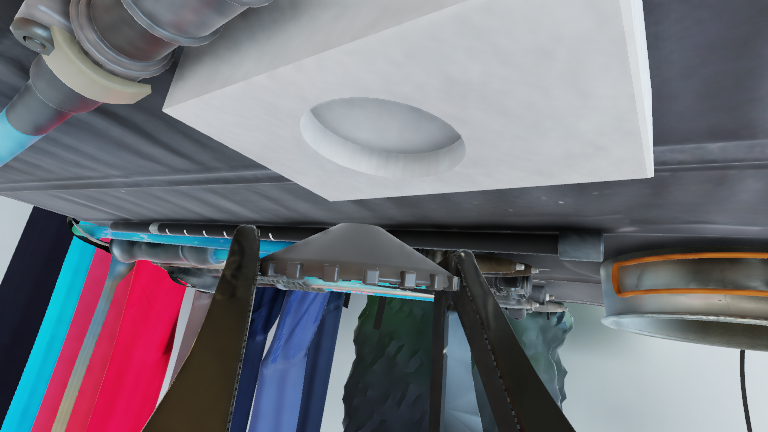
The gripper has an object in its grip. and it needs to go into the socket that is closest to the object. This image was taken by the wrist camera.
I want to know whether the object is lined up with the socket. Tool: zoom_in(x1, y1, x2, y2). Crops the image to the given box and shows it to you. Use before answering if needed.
zoom_in(200, 0, 570, 370)
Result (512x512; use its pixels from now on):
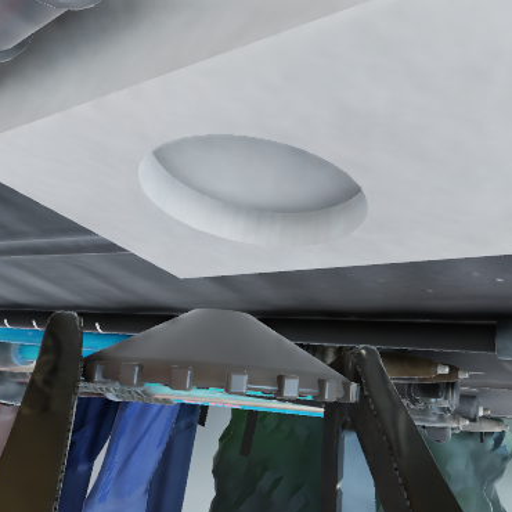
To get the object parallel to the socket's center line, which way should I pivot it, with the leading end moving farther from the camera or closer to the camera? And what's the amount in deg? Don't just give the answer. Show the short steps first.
Leading end at (221,313)
10 mm back along its center line: (217,364)
If it were straight, that would be at (212,363)
The difference has a component of 1.1 px farther from the camera
At about 0.86 px/mm, that's 1.1 / 0.86 = 1.3 mm
Its rear end leans asin(1.3 / 10) = 7° that way, so its leading end points closer to the camera
Answer: Farther, 7°
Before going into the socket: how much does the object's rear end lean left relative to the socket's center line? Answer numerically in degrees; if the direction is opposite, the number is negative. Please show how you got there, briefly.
Leading end at (221,313)
10 mm back along its center line: (217,364)
If it were straight, that would be at (212,363)
The difference has a component of 4.9 px right
At about 5.28 px/mm, that's 4.9 / 5.28 = 0.9 mm
Its rear end leans asin(0.9 / 10) = 5° that way, so its leading end points left
Answer: -5
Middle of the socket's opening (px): (252,200)
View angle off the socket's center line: 64°
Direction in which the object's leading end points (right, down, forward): [0.08, -0.98, 0.16]
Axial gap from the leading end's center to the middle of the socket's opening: 24.7 mm
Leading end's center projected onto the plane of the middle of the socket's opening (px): (242,198)
